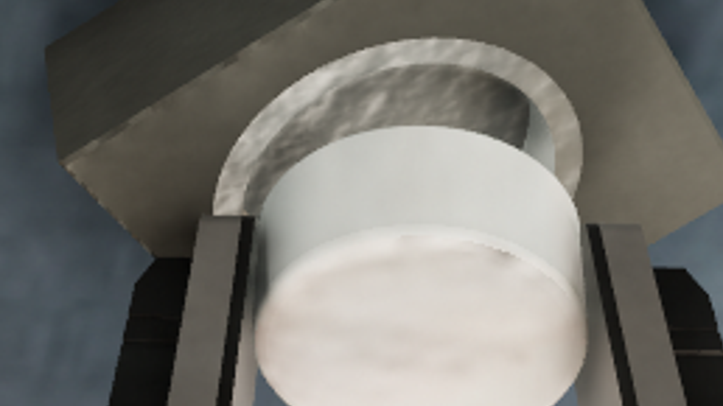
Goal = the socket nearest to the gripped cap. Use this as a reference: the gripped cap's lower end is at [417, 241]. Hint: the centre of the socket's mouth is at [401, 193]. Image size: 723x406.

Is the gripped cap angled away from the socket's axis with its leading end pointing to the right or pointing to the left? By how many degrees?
15° right
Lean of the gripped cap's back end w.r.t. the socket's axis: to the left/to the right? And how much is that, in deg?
15° left
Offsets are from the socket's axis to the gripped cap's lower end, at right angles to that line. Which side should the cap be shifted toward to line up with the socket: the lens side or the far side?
the lens side
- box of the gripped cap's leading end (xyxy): [257, 124, 580, 345]
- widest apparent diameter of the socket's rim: 322 px
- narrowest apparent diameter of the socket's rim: 231 px
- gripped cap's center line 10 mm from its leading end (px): [418, 303]
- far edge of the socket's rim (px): [441, 295]
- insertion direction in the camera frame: [-0.22, -0.56, 0.80]
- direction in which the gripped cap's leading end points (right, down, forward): [0.03, -0.62, 0.78]
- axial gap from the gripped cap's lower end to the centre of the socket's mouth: 7.3 mm
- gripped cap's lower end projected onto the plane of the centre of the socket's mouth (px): [402, 203]
